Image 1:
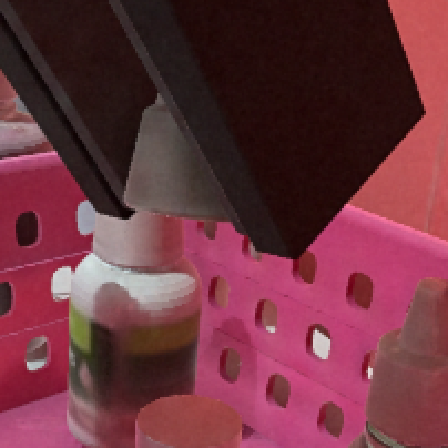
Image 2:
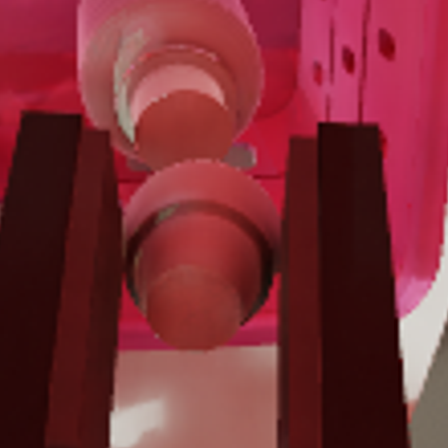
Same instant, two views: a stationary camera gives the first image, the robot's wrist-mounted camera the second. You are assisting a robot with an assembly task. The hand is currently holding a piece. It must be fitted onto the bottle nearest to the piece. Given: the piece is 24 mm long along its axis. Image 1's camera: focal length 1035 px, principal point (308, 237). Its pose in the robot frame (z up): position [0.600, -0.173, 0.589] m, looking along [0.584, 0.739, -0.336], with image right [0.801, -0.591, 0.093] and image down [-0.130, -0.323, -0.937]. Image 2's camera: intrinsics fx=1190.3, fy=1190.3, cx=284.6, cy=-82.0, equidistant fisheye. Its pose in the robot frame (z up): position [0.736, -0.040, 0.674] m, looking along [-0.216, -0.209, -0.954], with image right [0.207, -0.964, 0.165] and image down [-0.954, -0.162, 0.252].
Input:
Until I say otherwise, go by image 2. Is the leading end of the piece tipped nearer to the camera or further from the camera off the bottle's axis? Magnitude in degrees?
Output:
Further, 12°
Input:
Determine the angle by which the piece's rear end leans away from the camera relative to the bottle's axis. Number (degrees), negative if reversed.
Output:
-12
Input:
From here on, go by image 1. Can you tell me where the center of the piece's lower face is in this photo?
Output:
(201, 213)
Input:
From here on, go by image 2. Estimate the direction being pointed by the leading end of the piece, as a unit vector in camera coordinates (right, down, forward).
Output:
[-0.03, -0.07, 1.00]
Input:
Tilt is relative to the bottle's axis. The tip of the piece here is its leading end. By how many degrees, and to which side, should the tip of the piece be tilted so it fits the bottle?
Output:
6° to the left
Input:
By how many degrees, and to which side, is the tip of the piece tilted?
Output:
6° to the right
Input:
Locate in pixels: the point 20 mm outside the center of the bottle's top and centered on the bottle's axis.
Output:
(197, 199)
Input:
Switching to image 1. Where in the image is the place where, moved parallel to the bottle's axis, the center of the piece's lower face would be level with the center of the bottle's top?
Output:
(188, 418)
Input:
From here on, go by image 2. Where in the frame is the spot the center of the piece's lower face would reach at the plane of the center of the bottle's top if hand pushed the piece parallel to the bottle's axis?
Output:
(181, 134)
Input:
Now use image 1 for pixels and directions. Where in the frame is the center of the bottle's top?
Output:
(189, 419)
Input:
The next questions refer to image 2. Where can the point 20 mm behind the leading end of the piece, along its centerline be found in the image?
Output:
(195, 296)
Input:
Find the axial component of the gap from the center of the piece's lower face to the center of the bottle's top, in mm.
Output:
29.7 mm
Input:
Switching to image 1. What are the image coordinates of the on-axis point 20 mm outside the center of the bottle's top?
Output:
(198, 284)
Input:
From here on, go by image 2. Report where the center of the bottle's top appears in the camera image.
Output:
(183, 135)
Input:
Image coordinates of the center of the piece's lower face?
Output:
(202, 235)
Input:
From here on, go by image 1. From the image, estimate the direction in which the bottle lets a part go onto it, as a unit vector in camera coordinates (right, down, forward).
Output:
[-0.09, 0.94, 0.34]
